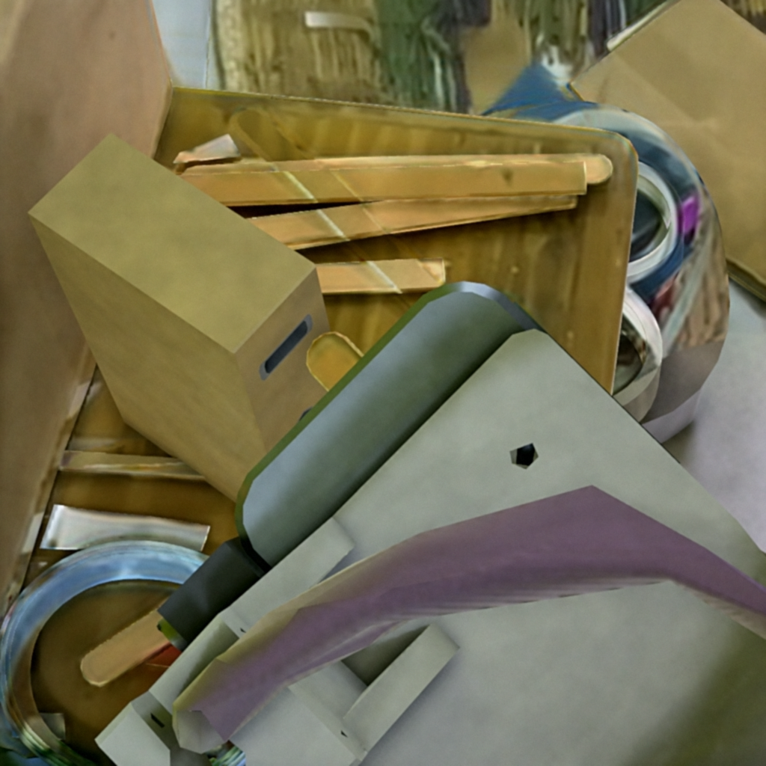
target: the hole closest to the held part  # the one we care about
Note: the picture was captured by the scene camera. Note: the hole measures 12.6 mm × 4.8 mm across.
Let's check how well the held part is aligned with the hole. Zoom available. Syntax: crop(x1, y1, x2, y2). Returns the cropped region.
crop(200, 200, 410, 410)
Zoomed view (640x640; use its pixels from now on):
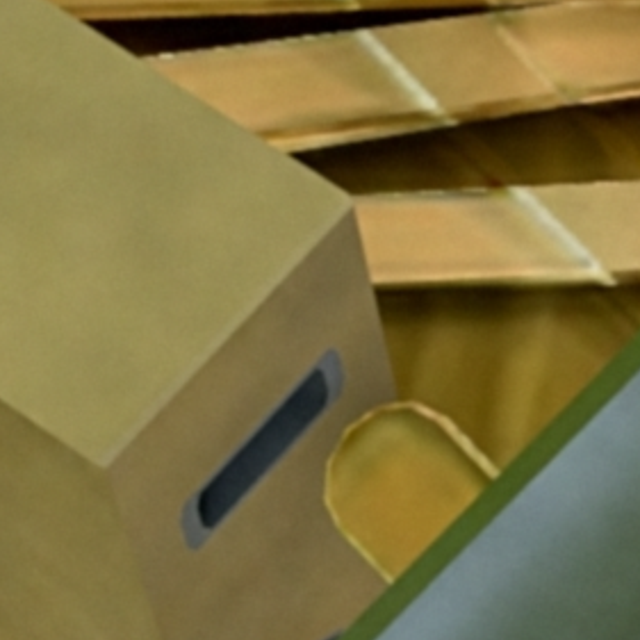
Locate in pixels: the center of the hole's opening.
(263, 449)
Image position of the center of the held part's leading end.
(350, 429)
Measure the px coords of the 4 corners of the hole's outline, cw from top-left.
(321, 362), (330, 400), (205, 536), (194, 499)
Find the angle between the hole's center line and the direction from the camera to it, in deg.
65°
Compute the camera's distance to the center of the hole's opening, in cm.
34.2 cm
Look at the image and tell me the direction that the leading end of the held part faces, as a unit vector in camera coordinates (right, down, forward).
[-0.65, -0.68, 0.34]
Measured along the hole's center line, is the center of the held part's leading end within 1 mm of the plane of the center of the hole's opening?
no
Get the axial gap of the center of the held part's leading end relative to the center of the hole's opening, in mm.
8.4 mm
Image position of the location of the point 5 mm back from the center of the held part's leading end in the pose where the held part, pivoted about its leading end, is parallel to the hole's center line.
(411, 470)
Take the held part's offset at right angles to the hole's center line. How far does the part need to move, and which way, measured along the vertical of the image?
4.1 mm toward the bottom
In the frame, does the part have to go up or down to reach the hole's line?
It has to go down in the frame.
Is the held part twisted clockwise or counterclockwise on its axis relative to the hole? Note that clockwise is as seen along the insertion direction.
counterclockwise
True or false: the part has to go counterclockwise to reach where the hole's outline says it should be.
False.
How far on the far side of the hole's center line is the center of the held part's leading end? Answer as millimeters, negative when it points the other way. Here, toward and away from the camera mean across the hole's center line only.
-8.8
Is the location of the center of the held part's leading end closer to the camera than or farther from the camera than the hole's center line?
closer
